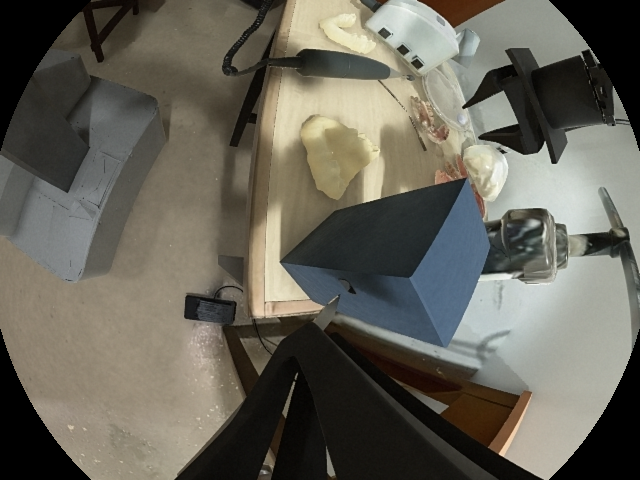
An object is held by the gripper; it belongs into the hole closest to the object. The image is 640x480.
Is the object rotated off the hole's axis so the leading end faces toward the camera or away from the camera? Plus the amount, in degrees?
2° away

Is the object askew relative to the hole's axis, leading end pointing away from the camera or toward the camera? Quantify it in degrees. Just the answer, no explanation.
2° away

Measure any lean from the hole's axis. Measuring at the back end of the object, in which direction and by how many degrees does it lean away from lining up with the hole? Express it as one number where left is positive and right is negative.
-6°

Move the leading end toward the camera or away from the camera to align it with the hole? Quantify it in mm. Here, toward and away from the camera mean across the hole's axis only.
5.8 mm away

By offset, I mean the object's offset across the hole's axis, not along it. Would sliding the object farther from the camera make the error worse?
No
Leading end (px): [340, 294]
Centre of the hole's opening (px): [347, 287]
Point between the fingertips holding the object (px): [310, 338]
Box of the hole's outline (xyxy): [338, 279, 357, 294]
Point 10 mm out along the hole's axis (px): [332, 305]
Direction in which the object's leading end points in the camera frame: [0.57, -0.68, 0.45]
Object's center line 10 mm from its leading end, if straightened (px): [322, 314]
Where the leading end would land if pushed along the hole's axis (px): [350, 282]
